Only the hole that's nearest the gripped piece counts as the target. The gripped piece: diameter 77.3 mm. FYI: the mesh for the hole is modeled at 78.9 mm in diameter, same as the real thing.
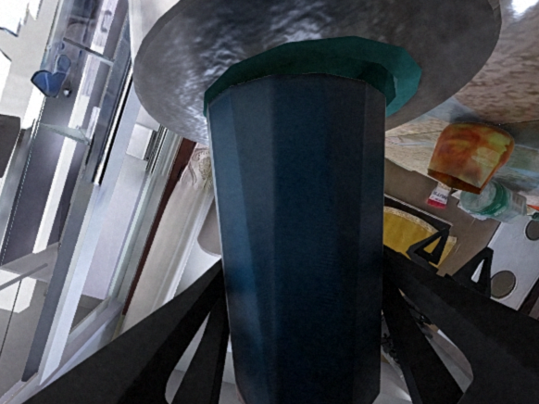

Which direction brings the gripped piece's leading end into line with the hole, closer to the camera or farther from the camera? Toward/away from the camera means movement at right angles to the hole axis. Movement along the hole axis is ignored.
farther
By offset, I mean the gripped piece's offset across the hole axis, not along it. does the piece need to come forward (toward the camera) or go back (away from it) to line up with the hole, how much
back, 5.3 mm
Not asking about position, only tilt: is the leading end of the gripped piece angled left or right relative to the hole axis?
right
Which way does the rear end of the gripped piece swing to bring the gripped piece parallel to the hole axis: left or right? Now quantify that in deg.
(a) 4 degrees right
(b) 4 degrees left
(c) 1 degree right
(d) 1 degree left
a
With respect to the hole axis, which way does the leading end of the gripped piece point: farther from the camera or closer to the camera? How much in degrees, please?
3 degrees closer
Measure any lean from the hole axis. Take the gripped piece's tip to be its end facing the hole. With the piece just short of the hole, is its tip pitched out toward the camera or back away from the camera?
Out toward the camera
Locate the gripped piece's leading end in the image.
(295, 117)
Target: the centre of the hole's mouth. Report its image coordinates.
(308, 112)
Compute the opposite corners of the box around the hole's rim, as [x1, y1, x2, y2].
[222, 56, 397, 140]
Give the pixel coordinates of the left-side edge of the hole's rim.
(228, 124)
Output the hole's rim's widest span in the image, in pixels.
178
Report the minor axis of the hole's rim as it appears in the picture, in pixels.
78
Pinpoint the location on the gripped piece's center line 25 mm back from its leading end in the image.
(297, 171)
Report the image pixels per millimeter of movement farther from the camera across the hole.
0.9
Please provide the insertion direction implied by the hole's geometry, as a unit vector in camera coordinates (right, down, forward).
[-0.11, -0.99, 0.08]
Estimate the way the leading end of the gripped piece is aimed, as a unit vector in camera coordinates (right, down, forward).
[-0.04, -1.00, 0.03]
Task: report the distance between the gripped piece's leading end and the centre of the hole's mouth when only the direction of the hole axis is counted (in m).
0.0038
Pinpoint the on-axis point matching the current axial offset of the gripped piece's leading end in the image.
(309, 120)
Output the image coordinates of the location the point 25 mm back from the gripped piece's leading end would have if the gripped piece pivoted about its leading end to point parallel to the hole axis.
(301, 170)
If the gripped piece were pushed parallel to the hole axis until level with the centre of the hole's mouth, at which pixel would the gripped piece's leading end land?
(294, 109)
